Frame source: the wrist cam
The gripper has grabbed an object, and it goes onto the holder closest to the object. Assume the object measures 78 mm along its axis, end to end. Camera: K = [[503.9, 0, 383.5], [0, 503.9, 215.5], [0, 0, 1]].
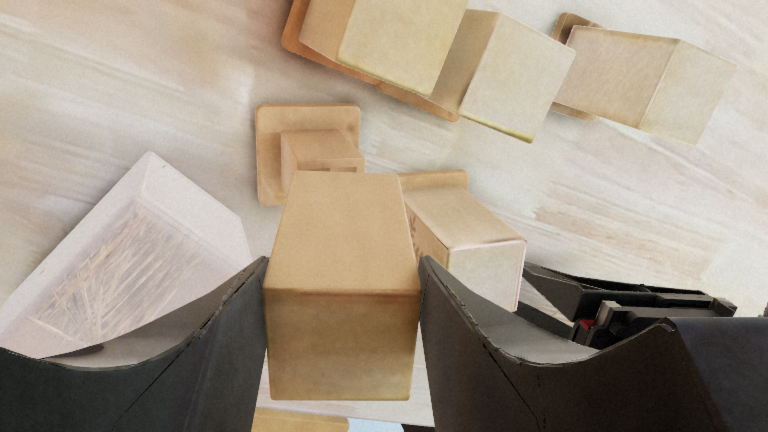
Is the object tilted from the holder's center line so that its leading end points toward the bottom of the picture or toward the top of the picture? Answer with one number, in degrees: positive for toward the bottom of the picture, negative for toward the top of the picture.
-3
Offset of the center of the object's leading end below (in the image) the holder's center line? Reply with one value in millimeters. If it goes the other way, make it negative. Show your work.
Leading end at (345, 218), holder at (331, 190)
Gap along the axis ≈ 25.1 mm
Pushed straight on, it lands at (331, 196)
Its miss has a component of 5.5 px toward the bottom of the picture
Scale that way ≈ 2.01 px/mm
Offset = 5.5 / 2.01 = 2.7 mm
Final answer: 2.7
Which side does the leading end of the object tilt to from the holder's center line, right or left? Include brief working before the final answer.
Leading end at (345, 218)
50 mm back along its center line: (343, 290)
If it were straight, that would be at (383, 279)
The difference has a component of 38.7 px left
At about 2.94 px/mm, that's 38.7 / 2.94 = 13.2 mm
Its back end leans asin(13.2 / 50) = 15° that way, so its leading end points right
Final answer: Right
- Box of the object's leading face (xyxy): [292, 169, 399, 262]
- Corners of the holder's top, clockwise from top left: (296, 159), (366, 156), (363, 219), (297, 224)
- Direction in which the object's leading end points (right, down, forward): [-0.06, -0.47, 0.88]
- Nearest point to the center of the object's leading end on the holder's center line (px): (345, 212)
